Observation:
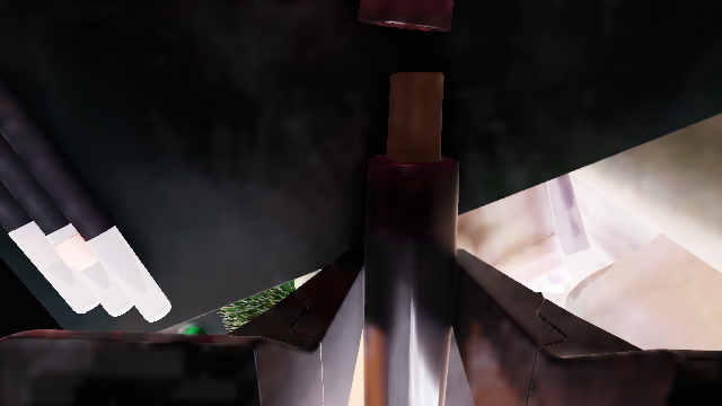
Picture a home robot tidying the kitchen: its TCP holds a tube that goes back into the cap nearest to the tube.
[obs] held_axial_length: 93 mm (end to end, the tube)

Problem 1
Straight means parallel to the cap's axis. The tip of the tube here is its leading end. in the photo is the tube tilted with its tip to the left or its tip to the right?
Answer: left
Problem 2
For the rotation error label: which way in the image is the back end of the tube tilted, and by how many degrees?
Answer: Right, 7°
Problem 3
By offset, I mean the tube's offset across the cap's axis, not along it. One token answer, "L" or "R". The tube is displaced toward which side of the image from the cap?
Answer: R
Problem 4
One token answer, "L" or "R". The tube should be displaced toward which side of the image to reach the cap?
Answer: L
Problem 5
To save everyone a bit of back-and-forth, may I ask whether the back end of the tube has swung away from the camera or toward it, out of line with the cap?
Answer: Toward
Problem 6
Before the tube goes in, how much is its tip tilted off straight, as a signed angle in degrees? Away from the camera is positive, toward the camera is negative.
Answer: +5°
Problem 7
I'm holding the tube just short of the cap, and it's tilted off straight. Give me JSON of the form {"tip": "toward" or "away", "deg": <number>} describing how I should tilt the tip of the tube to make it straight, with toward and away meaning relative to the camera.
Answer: {"tip": "toward", "deg": 5}
